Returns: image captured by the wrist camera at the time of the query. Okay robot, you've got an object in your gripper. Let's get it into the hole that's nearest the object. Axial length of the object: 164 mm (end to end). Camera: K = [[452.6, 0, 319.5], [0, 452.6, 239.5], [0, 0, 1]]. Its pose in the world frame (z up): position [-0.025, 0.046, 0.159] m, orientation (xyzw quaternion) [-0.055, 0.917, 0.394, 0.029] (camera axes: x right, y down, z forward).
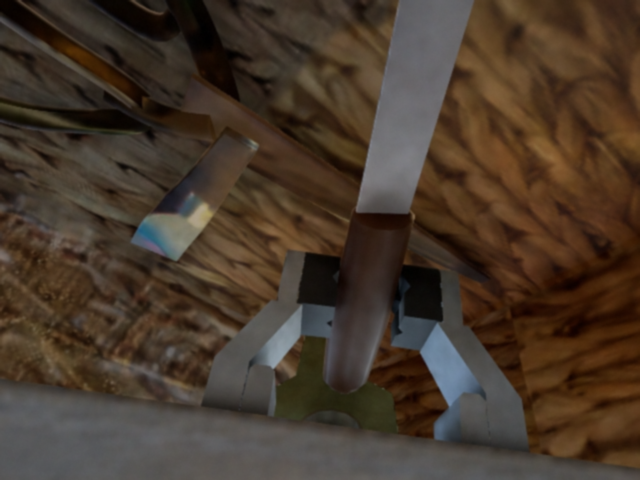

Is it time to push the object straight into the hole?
No. Shift the object 1.27 cm toward the viewer. Then guide it straight in.

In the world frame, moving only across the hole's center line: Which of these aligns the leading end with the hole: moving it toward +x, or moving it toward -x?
+x

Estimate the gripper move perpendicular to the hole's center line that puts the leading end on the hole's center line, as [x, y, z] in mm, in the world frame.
[2.6, 0.0, 12.4]

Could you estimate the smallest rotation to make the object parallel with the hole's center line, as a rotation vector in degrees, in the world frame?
[0, 0, 0]

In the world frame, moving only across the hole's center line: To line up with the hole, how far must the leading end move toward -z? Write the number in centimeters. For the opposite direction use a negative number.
-1.24
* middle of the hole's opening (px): (330, 430)
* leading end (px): (344, 381)
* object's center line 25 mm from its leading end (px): (352, 346)
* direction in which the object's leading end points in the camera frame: [-0.07, 0.68, 0.73]
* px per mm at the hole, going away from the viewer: 2.7
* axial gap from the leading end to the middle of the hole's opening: 1.65 cm
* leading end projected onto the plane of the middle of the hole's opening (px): (339, 400)
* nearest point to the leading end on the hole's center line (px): (334, 413)
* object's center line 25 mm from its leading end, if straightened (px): (353, 346)
